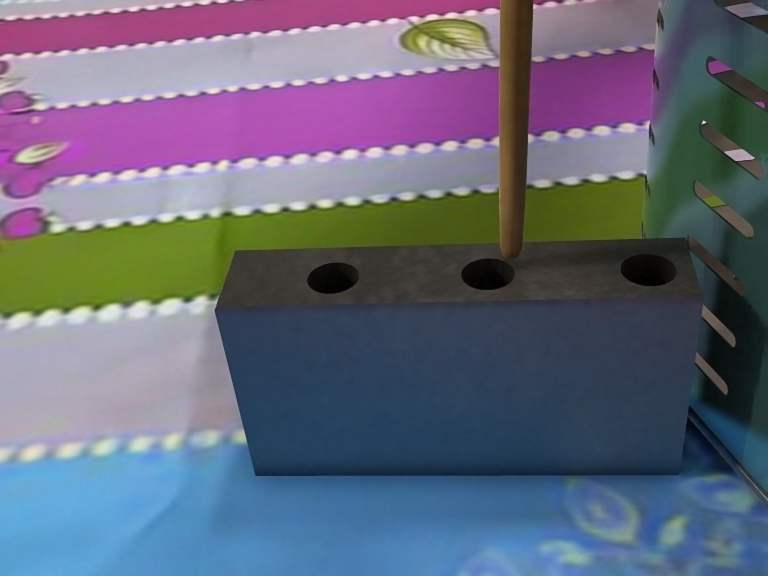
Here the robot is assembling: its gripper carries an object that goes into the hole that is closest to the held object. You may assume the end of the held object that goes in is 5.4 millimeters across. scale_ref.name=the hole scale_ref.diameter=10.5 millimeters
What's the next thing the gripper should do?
Tilt the object's rear end 2° left and 6° to the near side, pivoting on its bottom. Move the object 5 mm left and 3 mm to the near side. Then guide it straight in.

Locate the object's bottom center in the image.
[511, 257]

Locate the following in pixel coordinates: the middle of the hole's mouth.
[487, 273]

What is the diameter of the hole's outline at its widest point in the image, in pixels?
54

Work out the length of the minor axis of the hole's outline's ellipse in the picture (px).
32

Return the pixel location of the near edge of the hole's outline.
[487, 290]

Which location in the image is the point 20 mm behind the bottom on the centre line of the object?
[514, 164]

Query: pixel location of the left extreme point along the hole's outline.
[461, 274]

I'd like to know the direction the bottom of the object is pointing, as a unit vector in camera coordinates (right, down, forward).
[0.04, 0.85, 0.52]

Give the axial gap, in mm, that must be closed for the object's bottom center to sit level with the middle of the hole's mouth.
2 mm

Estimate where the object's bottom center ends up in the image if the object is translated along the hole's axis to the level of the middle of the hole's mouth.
[511, 263]

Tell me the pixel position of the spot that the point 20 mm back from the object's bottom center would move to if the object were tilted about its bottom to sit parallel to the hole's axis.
[510, 169]
